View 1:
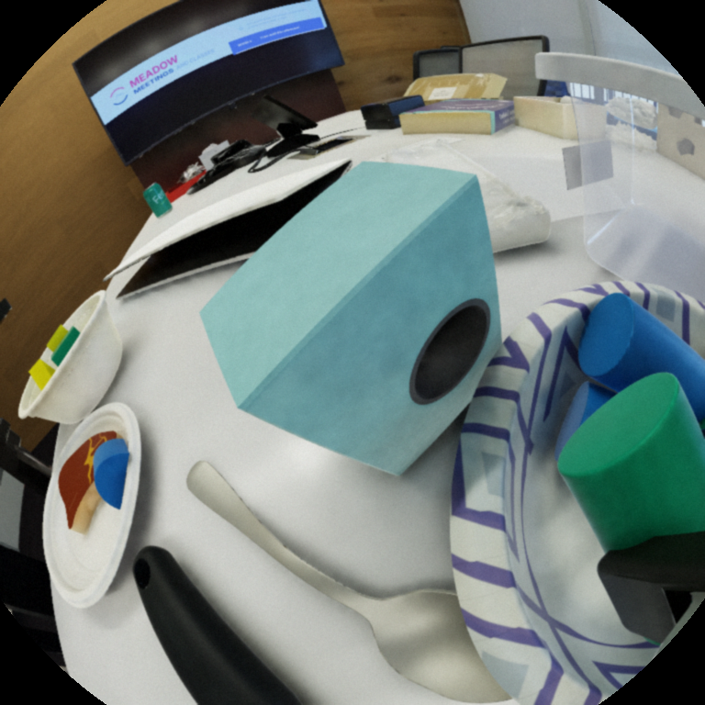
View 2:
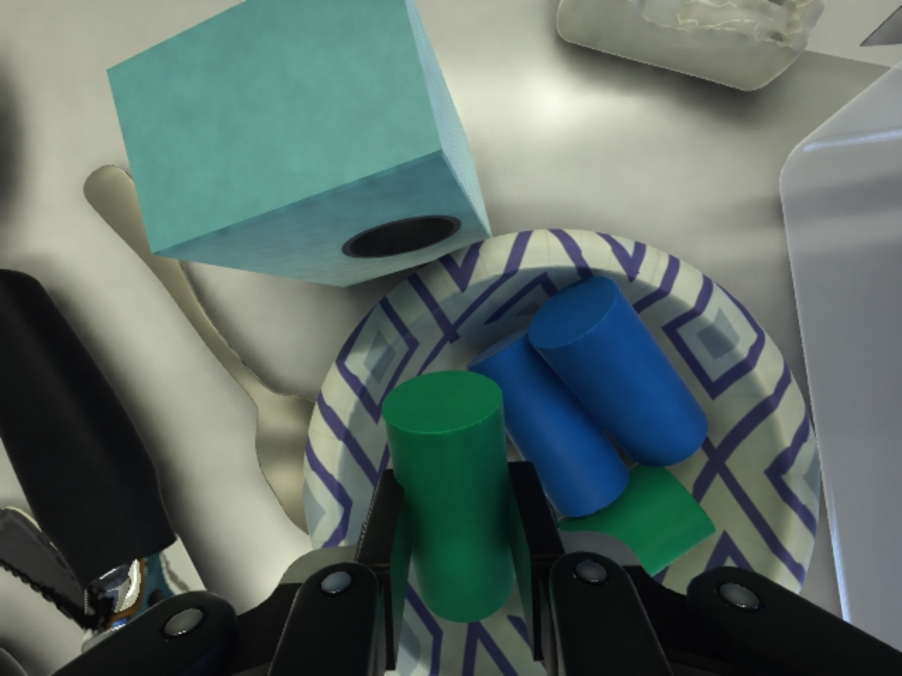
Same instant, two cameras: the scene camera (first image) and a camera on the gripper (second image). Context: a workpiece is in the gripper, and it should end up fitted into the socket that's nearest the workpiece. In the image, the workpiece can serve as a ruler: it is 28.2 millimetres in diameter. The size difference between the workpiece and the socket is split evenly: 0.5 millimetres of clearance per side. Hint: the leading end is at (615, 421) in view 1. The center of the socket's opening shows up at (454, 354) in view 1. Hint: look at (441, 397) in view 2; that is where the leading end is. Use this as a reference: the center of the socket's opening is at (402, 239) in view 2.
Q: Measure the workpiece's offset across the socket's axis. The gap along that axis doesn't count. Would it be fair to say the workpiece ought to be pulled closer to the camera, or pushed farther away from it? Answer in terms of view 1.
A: pushed

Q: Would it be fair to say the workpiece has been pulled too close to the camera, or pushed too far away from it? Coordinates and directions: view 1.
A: pulled

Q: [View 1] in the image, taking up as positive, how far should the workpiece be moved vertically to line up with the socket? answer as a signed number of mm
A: -9 mm

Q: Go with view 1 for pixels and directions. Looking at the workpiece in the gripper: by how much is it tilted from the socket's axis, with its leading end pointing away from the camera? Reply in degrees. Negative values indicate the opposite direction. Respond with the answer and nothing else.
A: -16

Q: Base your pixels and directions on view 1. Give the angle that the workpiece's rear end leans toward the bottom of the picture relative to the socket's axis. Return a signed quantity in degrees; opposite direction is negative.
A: +18
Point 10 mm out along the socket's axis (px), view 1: (482, 375)
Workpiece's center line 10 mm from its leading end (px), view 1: (637, 461)
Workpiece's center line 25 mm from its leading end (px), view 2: (453, 481)
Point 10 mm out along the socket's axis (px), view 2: (411, 274)
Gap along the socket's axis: 42 mm
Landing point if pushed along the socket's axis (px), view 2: (397, 221)
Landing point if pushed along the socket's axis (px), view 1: (454, 311)

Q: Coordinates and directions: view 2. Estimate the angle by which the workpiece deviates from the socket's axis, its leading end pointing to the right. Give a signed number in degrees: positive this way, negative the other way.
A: +5

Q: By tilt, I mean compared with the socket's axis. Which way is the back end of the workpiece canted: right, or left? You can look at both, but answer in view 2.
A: It's canted left.

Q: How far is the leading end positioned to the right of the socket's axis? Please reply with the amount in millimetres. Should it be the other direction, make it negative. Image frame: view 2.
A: 0
